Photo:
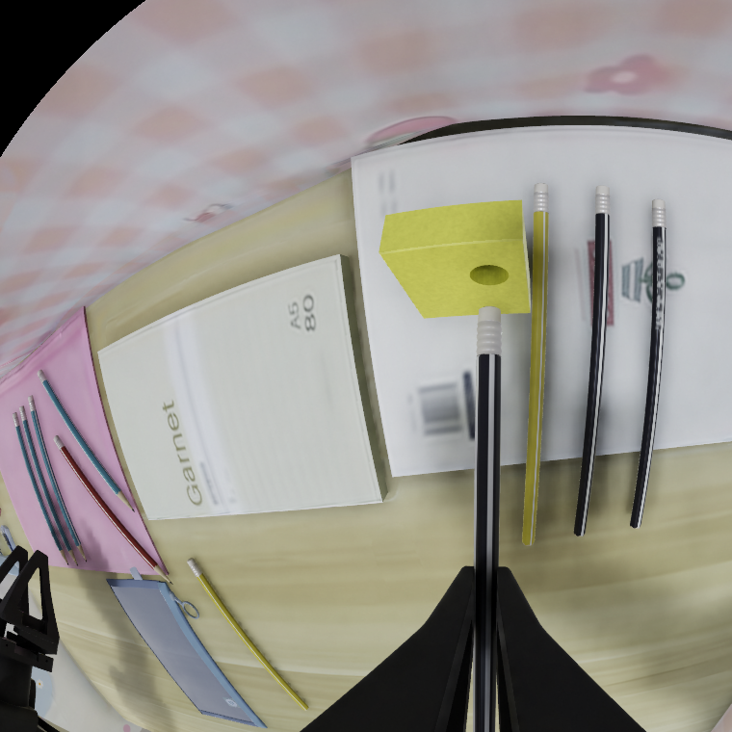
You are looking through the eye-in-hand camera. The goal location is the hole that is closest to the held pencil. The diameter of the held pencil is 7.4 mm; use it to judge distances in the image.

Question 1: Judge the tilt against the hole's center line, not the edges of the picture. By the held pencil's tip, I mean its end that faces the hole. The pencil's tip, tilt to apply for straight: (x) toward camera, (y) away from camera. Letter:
y
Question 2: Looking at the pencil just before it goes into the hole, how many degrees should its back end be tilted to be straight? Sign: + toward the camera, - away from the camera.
+4°
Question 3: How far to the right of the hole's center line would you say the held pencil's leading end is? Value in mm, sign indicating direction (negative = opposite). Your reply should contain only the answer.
0.3
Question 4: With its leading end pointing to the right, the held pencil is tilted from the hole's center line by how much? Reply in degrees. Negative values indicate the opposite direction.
0
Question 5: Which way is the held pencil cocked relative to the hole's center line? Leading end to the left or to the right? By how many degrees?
0 degrees
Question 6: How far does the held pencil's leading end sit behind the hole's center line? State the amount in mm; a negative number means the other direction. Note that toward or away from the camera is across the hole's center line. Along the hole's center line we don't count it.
0.2
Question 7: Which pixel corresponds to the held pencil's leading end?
(489, 309)
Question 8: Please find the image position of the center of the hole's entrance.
(489, 275)
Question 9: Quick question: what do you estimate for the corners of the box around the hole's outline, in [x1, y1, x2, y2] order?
[469, 264, 508, 285]
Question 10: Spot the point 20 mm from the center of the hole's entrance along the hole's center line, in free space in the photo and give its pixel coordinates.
(487, 333)
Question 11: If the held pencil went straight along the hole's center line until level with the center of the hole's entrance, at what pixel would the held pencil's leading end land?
(490, 275)
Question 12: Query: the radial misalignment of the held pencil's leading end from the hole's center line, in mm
0.4 mm
